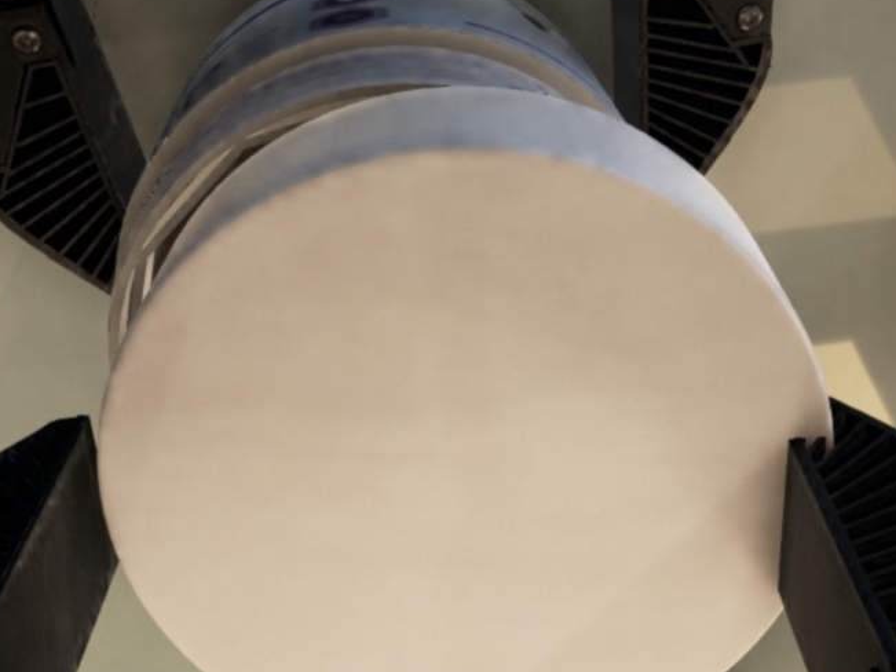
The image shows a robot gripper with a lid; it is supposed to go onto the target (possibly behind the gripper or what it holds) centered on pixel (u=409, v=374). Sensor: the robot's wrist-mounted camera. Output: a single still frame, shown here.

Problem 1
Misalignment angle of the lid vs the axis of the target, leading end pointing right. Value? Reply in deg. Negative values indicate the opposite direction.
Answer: 4
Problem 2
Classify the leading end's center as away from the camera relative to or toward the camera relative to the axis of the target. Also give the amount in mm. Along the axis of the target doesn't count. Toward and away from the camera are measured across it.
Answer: 2 mm away
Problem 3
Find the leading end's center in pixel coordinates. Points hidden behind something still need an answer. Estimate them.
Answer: (465, 405)
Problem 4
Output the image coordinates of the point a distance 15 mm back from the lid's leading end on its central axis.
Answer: (466, 456)
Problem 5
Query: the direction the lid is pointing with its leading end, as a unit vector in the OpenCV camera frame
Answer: [-0.01, -0.48, 0.88]
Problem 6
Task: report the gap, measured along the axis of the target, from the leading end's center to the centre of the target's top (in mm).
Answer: 8
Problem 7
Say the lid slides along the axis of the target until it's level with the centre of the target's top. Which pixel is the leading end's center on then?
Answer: (461, 380)
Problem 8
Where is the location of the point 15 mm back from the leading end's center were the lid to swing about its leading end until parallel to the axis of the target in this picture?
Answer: (473, 456)
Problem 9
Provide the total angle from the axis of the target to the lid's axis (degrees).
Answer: 4
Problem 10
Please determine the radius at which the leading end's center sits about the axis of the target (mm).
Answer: 9
